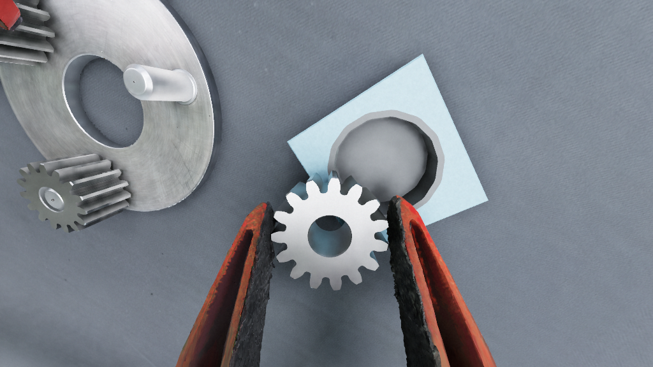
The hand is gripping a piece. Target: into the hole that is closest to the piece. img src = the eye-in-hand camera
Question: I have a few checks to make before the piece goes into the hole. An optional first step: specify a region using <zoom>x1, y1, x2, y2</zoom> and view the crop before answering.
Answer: <zoom>200, 0, 510, 310</zoom>
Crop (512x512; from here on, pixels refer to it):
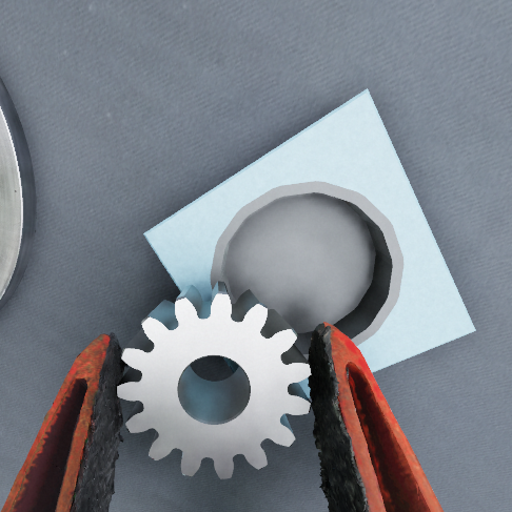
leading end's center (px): [214, 355]
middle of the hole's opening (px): [302, 279]
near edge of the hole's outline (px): [311, 192]
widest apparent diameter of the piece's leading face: 149 px
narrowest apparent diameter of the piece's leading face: 143 px
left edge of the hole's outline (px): [219, 276]
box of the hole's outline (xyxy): [220, 194, 391, 354]
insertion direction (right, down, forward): [0.15, -0.33, 0.93]
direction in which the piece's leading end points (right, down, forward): [0.02, -0.15, 0.99]
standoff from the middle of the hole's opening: 6.3 mm
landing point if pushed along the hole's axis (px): [217, 345]
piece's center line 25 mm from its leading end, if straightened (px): [199, 409]
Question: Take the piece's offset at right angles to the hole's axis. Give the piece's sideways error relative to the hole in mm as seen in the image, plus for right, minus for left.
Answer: -23.0 mm
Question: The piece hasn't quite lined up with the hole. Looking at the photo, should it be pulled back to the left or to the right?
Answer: It should be pulled back to the right.
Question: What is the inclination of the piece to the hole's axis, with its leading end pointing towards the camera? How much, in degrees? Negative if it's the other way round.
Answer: -11.2
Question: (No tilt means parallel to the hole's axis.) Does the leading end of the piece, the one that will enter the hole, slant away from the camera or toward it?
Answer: away
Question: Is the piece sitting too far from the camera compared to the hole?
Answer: Yes
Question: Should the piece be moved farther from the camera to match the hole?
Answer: No
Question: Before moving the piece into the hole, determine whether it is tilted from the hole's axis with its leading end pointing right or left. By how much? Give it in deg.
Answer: left, 7.1 deg
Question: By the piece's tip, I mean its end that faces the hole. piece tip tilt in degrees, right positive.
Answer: -7.1
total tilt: 13.2 deg
